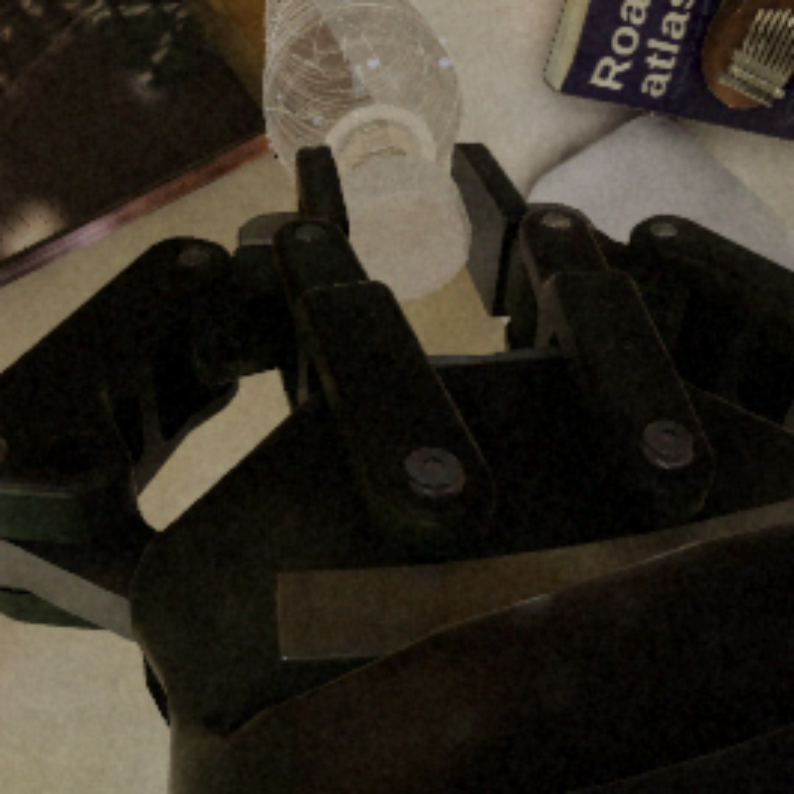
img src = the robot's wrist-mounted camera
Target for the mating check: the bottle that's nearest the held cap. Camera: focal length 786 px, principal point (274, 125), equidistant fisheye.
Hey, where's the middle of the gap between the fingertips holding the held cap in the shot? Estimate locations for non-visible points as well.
(389, 188)

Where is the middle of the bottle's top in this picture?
(384, 182)

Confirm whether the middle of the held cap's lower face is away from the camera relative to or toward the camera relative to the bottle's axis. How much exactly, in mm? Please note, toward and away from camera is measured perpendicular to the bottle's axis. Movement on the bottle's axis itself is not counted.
toward, 11.6 mm

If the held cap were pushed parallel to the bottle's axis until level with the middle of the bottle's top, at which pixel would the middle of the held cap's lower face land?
(375, 143)

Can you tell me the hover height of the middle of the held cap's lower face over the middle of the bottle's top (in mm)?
34.1 mm

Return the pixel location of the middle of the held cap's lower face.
(394, 211)

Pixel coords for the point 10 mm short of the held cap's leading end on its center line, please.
(401, 240)

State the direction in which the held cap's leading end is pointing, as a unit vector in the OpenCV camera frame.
[-0.02, -0.50, 0.87]
